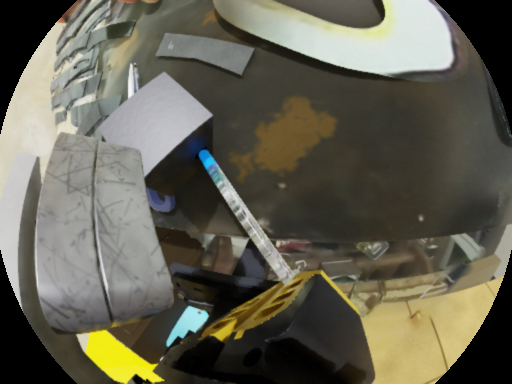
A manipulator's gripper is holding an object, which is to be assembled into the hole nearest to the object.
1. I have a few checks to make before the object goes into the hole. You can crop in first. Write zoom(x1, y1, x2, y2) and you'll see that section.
zoom(160, 120, 260, 220)
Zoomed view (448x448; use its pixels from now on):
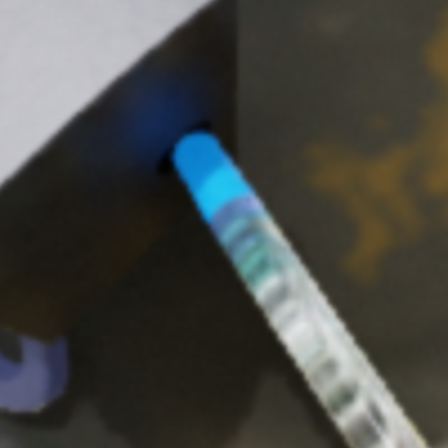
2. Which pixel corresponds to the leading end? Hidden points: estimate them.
(189, 144)
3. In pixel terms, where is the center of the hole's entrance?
(184, 147)
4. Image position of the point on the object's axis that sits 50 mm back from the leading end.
(360, 402)
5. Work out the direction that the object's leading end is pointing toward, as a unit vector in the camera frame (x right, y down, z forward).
[-0.57, -0.78, 0.25]
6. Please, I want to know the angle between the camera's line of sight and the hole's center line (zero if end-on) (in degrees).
74.0°
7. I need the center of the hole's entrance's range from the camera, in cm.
13.8 cm
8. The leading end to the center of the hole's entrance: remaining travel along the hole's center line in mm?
2 mm
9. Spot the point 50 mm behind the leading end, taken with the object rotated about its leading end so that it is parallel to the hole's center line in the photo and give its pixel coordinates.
(413, 366)
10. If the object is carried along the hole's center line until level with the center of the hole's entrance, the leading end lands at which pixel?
(180, 134)
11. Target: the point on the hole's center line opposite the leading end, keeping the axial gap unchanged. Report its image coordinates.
(193, 156)
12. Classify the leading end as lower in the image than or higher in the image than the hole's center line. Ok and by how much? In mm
higher, 1 mm
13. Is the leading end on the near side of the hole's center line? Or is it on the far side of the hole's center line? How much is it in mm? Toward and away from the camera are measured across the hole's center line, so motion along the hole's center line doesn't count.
Can't tell exactly from this view: somewhere between 10 mm to the near side and 2 mm to the far side. A closer look or another angle would help.
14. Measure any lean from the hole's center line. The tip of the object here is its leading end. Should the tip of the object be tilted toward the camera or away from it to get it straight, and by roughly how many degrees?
Toward the camera, 19.3°
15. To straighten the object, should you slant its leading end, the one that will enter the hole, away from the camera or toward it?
toward
